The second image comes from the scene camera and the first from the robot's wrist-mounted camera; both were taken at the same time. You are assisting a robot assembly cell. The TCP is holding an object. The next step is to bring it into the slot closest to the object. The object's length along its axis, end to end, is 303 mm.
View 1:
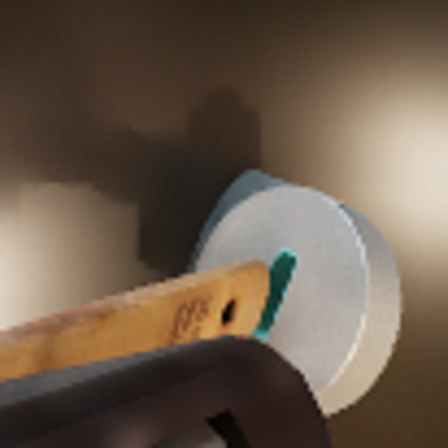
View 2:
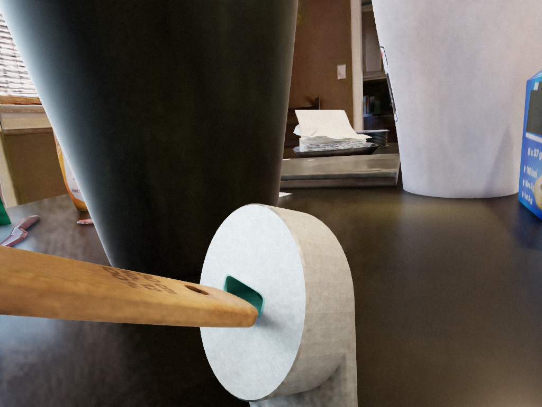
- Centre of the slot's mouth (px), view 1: (272, 292)
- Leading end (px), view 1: (257, 294)
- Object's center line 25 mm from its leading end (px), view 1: (209, 312)
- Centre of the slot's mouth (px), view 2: (241, 295)
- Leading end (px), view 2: (237, 308)
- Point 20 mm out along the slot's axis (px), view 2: (184, 295)
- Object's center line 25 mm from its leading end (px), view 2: (179, 299)
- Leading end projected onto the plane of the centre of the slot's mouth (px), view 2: (242, 308)
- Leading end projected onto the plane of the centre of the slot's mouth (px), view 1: (261, 295)

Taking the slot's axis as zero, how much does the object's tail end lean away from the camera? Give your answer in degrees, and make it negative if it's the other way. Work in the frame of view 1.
-10

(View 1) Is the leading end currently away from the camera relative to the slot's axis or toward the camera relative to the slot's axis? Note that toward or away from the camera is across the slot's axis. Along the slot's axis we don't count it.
Away

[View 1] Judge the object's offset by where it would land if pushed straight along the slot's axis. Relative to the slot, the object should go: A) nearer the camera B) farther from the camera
A

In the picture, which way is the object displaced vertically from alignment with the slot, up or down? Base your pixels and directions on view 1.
Down

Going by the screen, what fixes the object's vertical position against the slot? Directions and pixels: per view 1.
Bring it higher
